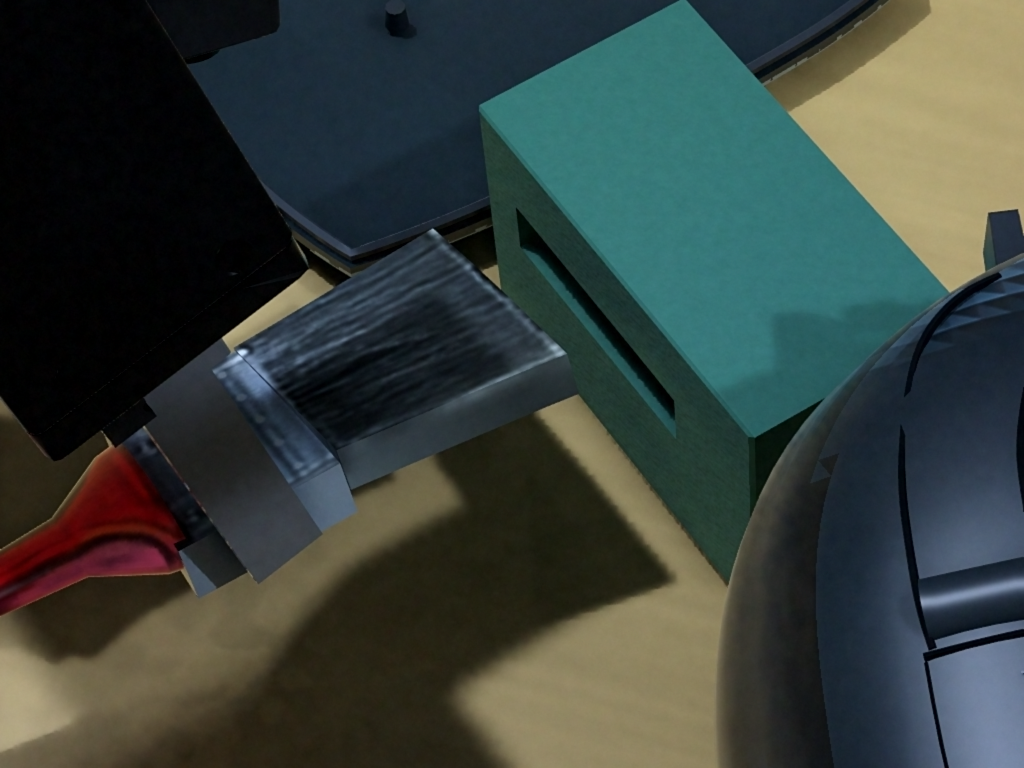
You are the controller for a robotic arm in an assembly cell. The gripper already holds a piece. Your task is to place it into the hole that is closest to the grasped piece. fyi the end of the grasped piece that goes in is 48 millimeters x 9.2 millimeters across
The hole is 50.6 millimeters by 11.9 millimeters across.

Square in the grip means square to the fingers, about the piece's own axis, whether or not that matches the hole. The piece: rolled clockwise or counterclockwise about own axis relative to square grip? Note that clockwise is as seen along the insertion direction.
Counterclockwise

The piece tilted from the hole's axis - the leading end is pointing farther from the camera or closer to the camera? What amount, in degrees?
Closer, 0.9 degrees

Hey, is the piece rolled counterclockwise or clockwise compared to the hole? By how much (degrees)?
Counterclockwise, 17.6 degrees

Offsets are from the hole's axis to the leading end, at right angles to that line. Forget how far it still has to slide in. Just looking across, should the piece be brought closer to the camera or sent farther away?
farther away

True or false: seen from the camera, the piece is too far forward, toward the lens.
True

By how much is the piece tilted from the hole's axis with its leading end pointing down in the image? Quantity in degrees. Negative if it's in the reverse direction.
-0.5

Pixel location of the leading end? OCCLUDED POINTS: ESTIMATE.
[505, 307]

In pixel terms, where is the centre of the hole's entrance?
[594, 320]

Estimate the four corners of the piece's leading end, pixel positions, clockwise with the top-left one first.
[435, 226], [567, 352], [580, 393], [448, 266]

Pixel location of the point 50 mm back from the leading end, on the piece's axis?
[253, 447]

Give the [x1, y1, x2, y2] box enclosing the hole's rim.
[515, 205, 676, 439]

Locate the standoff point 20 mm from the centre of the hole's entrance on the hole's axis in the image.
[496, 374]

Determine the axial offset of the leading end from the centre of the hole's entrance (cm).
1.37 cm

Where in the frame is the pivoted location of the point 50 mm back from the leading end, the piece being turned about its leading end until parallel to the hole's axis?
[253, 445]

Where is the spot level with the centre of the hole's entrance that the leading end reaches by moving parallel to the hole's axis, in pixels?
[572, 271]

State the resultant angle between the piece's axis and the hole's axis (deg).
1.0 degrees
